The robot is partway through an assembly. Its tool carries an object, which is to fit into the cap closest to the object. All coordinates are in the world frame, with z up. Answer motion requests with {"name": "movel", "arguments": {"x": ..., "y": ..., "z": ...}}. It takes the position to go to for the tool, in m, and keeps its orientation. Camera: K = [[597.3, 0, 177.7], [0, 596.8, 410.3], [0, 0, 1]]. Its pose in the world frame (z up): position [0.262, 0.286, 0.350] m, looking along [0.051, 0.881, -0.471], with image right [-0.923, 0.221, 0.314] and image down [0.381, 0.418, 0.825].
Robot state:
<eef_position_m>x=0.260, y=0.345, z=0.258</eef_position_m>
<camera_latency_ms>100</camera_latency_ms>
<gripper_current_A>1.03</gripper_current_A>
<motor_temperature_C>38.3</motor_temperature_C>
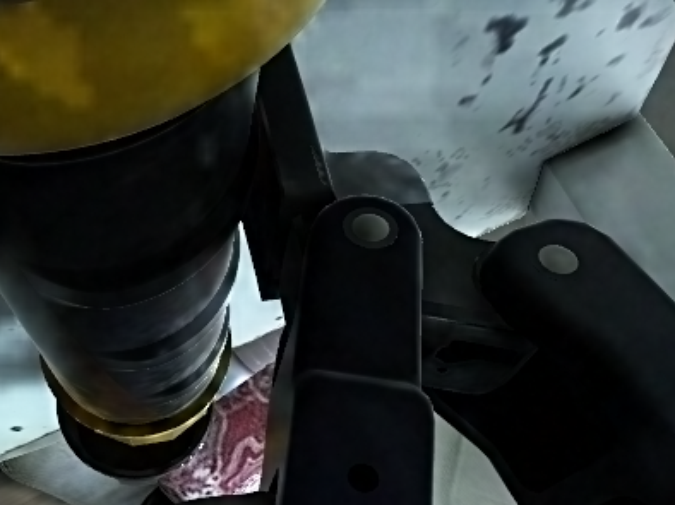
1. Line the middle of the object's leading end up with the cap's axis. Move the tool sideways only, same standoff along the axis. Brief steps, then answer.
Now at x=0.260, y=0.345, z=0.258
Move by x=0.003, y=0.000, z=0.002
x: 0.260 + 0.003 = 0.263
y: 0.345 + 0.000 = 0.345
z: 0.258 + 0.002 = 0.260
Answer: {"name": "movel", "arguments": {"x": 0.263, "y": 0.345, "z": 0.260}}

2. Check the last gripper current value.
1.03 A
